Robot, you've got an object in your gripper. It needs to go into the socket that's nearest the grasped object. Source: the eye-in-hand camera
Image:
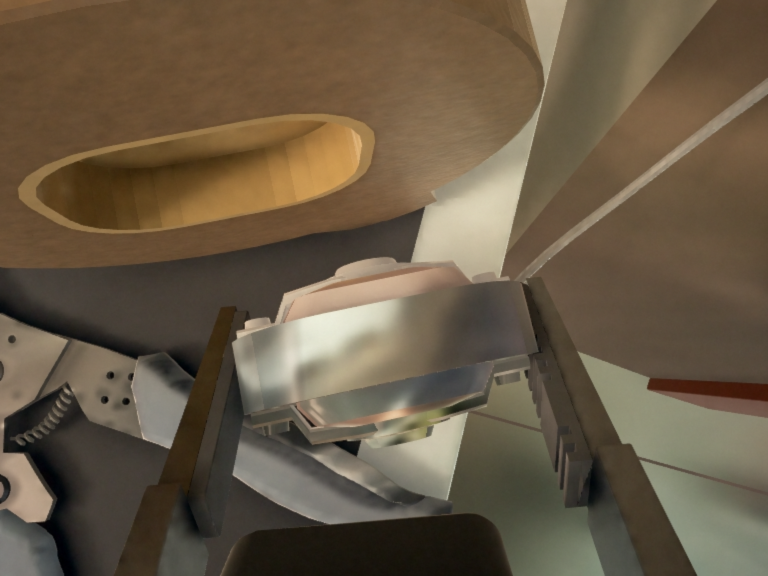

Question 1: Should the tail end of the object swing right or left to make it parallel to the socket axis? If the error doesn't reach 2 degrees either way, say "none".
none

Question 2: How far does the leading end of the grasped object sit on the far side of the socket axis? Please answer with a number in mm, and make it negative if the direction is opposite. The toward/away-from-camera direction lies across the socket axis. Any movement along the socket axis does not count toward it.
+3.0

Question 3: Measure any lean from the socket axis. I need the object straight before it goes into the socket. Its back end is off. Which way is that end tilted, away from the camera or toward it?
Toward the camera.

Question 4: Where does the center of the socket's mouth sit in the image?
(212, 183)

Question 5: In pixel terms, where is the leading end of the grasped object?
(365, 265)

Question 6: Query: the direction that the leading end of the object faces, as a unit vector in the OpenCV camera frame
[-0.21, -0.97, 0.16]

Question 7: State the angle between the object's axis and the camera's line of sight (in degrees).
78.9

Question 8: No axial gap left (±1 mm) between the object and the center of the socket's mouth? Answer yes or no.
No

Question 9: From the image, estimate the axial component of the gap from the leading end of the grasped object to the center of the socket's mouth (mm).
23.5

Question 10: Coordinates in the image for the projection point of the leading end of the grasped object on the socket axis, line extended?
(233, 290)

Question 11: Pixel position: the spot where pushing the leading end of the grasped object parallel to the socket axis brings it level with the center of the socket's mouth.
(342, 163)
